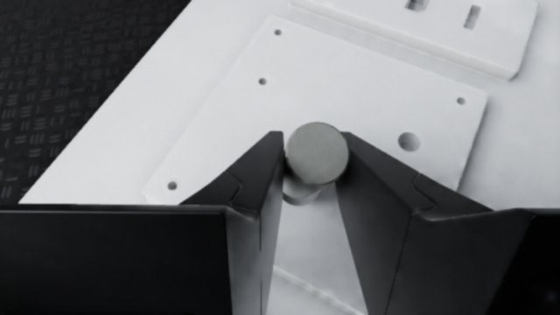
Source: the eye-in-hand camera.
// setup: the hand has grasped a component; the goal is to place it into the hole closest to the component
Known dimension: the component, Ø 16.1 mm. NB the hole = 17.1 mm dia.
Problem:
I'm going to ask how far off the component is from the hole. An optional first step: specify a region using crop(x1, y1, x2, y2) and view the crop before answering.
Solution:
crop(200, 20, 400, 220)
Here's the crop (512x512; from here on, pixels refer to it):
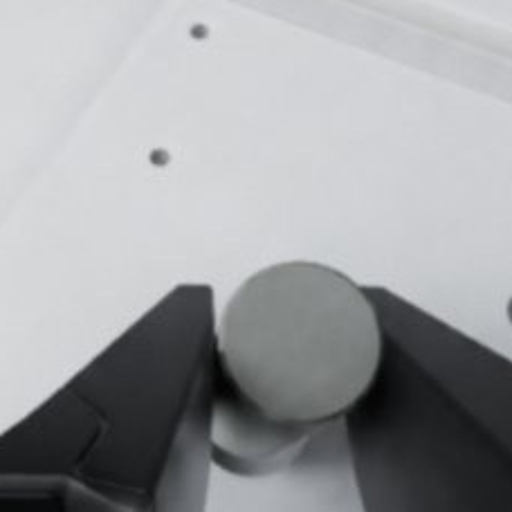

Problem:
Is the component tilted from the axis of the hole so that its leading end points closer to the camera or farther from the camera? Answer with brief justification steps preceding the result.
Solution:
Leading end at x=252, y=404
30 mm back along its center line: x=276, y=372
If it were straight, that would be at x=254, y=310
The difference has a component of 57.7 px closer to the camera
At about 7.62 px/mm, that's 57.7 / 7.62 = 7.6 mm
Its top leans asin(7.6 / 30) = 15° that way, so its leading end points farther from the camera
=> Farther

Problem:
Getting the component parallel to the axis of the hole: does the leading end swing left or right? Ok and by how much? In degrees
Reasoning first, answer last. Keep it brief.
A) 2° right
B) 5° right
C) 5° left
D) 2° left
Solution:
Leading end at x=252, y=404
30 mm back along its center line: x=276, y=372
If it were straight, that would be at x=254, y=310
The difference has a component of 23.7 px right
At about 8.49 px/mm, that's 23.7 / 8.49 = 2.8 mm
Its top leans asin(2.8 / 30) = 5° that way, so its leading end points left
=> B

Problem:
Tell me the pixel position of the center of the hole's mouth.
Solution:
x=252, y=422

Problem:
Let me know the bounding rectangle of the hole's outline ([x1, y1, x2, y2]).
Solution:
[197, 371, 308, 475]

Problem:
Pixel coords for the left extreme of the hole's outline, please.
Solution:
x=196, y=420

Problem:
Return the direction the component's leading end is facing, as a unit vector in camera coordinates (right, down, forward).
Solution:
[-0.05, 0.18, 0.98]

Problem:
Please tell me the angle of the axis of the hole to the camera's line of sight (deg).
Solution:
21

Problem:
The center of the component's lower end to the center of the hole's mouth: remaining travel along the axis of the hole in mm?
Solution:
6.2 mm

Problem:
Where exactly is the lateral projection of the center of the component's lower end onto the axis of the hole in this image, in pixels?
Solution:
x=253, y=407

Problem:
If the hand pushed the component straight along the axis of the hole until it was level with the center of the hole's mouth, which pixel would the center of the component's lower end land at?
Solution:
x=251, y=419
